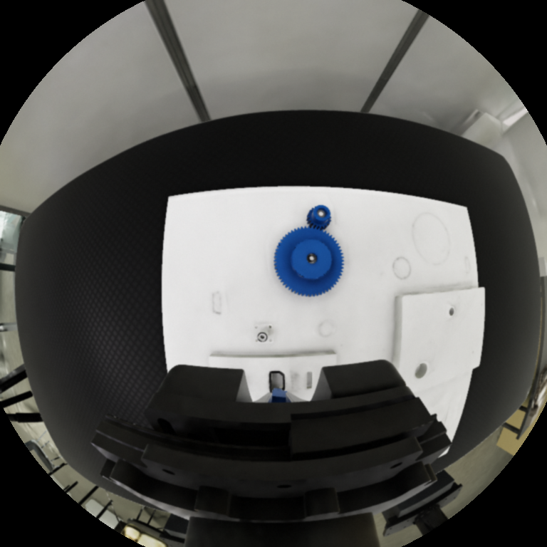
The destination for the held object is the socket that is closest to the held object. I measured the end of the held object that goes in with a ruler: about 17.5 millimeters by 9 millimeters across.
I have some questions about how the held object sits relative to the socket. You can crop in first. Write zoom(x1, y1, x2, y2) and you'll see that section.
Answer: zoom(230, 350, 330, 450)
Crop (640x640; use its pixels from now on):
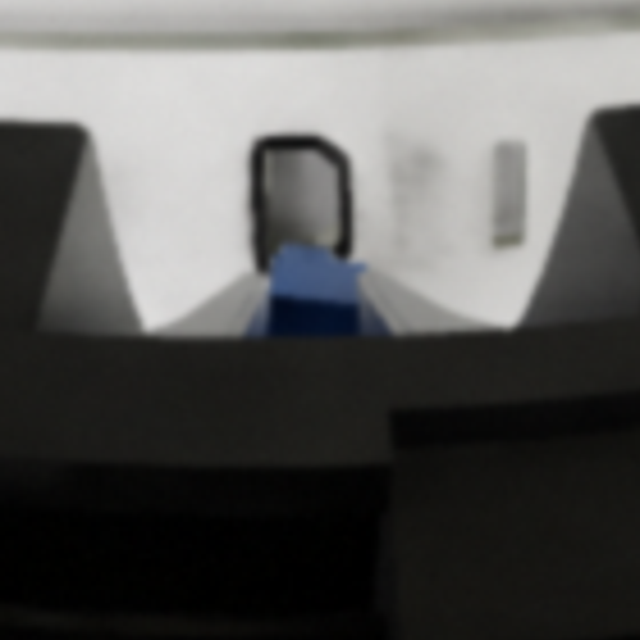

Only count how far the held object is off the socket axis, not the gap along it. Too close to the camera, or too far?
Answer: Too far.

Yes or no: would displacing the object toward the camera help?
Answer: Yes

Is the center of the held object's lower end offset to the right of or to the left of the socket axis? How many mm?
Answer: Right, 0.4 mm

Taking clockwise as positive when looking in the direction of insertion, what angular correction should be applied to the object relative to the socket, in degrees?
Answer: -9°

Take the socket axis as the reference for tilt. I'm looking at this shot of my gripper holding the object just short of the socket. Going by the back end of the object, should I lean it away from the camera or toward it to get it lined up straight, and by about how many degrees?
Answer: Away from the camera, 8°

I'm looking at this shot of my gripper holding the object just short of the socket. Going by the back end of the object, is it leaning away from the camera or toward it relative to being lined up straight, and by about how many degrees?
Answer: Toward the camera, 8°

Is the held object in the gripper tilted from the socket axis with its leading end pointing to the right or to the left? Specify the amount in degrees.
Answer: 0°

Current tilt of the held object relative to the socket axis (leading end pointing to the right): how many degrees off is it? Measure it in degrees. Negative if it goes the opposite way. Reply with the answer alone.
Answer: 0

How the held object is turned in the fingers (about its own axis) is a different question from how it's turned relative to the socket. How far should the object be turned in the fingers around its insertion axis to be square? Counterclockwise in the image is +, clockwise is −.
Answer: 8°

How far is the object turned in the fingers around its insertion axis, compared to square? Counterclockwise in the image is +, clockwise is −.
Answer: -8°

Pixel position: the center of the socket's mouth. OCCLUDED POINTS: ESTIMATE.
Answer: [303, 207]

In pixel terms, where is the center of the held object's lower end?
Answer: [307, 304]

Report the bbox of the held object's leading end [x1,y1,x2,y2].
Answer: [266, 240, 348, 362]

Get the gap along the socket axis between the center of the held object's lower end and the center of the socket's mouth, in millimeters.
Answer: 16.8 mm

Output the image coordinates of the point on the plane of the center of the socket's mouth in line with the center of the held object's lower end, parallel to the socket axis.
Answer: [306, 249]

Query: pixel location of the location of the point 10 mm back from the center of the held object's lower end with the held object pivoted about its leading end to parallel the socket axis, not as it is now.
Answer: [308, 340]
